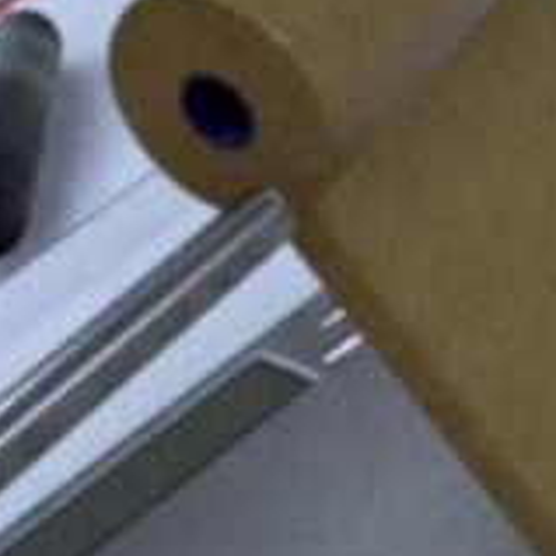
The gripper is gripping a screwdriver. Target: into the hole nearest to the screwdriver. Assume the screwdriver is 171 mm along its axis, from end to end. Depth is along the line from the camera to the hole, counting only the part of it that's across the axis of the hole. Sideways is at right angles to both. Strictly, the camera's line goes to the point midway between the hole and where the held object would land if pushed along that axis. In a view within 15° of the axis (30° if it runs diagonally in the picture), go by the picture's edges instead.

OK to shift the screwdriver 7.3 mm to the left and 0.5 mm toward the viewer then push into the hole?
No. Tilt the screwdriver's back end 6° to the right, pivoting on its leading end. Then make that move, and push it straight in.
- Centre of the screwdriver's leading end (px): [275, 209]
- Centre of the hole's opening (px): [216, 112]
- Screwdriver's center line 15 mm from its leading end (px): [136, 327]
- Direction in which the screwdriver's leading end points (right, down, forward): [0.59, -0.58, 0.57]
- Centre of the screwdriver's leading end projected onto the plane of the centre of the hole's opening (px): [291, 191]
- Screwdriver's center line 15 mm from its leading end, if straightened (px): [151, 347]
